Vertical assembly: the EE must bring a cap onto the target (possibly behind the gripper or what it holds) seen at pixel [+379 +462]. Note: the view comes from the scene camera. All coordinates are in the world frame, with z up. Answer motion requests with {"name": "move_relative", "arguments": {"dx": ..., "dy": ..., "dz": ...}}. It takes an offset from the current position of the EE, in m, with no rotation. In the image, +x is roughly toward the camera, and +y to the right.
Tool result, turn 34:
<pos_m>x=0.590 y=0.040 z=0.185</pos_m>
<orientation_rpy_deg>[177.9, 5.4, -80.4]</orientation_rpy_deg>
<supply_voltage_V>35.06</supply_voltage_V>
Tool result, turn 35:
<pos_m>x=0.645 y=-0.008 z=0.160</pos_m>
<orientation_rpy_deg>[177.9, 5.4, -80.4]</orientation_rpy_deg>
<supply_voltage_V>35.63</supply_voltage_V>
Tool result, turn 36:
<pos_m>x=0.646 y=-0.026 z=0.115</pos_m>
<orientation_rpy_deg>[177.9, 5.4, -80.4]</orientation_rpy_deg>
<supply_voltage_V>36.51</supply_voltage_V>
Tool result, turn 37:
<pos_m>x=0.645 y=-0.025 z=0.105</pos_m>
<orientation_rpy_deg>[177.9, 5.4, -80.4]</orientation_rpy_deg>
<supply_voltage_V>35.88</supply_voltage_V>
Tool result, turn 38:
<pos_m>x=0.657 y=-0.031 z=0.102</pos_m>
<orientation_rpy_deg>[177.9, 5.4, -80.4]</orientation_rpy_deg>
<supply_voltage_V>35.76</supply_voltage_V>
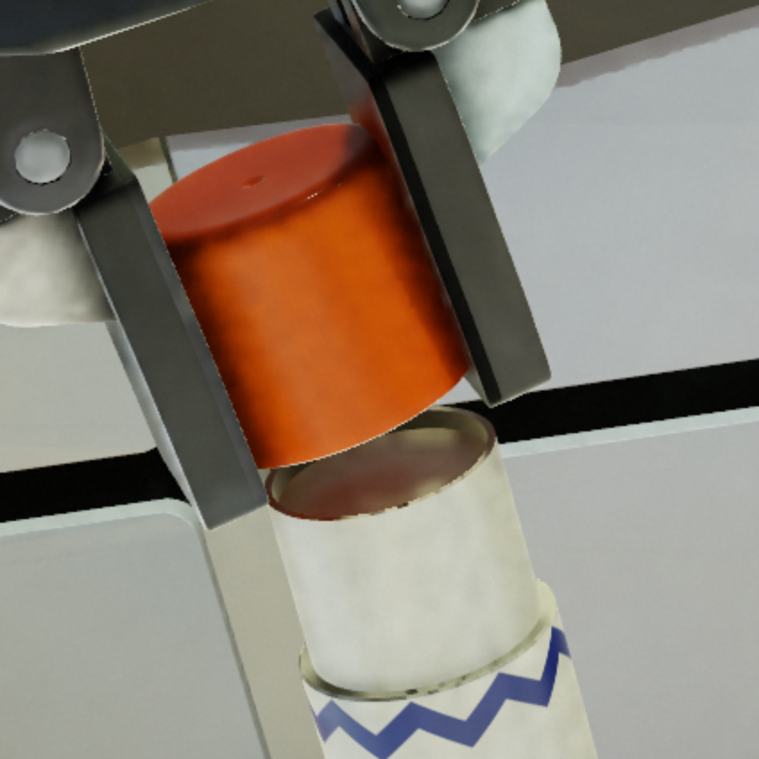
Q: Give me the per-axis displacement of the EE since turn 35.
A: x=0.012 y=-0.023 z=-0.058
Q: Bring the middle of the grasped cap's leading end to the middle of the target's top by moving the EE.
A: {"name": "move_relative", "arguments": {"dx": 0.002, "dy": 0.002, "dz": -0.006}}
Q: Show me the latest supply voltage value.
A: 35.76 V
